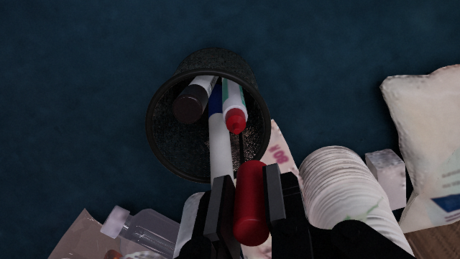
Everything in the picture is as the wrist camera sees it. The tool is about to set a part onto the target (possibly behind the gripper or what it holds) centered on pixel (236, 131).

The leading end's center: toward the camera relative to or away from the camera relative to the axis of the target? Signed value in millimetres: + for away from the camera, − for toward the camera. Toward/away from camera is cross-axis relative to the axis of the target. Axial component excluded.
9

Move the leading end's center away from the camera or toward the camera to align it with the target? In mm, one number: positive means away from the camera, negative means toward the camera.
-9

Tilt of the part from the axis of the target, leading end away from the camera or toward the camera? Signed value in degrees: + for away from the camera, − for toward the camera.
2

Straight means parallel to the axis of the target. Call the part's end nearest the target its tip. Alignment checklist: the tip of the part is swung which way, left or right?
right

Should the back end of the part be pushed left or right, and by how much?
Right, 5°

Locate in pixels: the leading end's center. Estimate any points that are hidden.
[254, 175]

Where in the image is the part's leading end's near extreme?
[253, 159]

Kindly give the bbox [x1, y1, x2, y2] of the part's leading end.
[236, 159, 271, 190]

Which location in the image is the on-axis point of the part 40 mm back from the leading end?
[251, 227]

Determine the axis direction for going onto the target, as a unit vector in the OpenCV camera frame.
[0.01, -0.41, 0.91]

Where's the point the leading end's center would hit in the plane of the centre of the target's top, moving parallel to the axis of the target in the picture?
[250, 144]

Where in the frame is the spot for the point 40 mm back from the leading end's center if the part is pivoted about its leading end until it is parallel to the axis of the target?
[260, 229]
